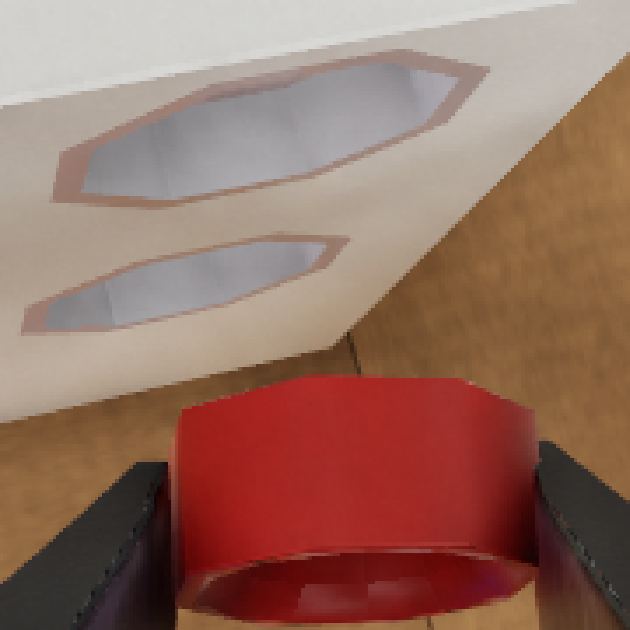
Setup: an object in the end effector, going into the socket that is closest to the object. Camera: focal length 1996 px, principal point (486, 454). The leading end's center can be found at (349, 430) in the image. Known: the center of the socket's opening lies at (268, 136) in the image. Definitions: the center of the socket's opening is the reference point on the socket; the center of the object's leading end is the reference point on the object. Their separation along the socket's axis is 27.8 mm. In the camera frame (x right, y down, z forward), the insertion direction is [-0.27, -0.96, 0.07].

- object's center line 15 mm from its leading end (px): (358, 589)
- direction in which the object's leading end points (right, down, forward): [-0.07, -0.96, 0.27]
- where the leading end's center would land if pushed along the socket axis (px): (271, 142)
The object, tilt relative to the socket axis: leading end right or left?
right
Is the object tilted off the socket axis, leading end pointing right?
yes
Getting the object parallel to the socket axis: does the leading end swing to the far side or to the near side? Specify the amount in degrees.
near side, 11°
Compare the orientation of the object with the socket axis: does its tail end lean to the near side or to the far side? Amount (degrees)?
near side, 11°
